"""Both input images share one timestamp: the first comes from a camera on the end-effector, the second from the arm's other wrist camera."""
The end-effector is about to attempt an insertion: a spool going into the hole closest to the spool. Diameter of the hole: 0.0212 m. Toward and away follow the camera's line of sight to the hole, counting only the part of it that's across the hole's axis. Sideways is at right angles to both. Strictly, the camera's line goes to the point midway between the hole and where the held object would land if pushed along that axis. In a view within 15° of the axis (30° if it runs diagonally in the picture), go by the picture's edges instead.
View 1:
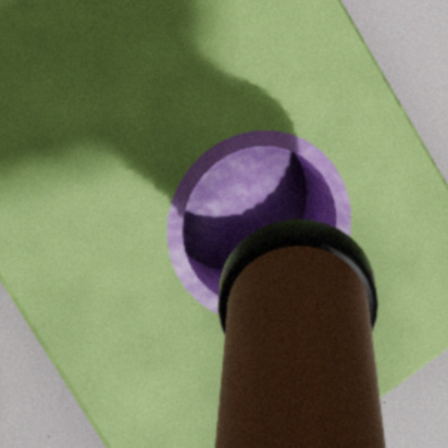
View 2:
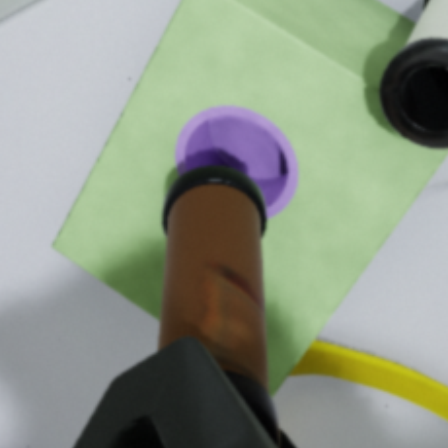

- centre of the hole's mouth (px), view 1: (260, 225)
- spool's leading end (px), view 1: (297, 287)
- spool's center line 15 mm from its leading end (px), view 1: (300, 365)
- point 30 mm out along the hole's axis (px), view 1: (323, 299)
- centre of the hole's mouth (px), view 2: (235, 165)
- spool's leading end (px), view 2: (214, 207)
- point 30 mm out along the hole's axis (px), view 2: (183, 242)
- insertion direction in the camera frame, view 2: [0.36, -0.30, 0.88]
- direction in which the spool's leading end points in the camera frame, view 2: [0.04, -0.38, 0.92]
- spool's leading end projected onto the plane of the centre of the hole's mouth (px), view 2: (244, 161)
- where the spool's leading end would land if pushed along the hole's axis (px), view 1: (260, 242)
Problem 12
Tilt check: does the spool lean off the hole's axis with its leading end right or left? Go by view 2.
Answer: left
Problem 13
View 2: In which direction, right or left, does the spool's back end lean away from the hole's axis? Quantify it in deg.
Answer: 18 deg right
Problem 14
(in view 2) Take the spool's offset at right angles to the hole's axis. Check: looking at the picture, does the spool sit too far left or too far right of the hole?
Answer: Too far right
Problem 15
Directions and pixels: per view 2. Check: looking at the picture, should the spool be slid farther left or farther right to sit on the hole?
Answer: Farther left
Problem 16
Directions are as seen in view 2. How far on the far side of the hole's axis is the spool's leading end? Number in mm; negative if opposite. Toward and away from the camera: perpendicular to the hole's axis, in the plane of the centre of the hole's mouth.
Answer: -1.9
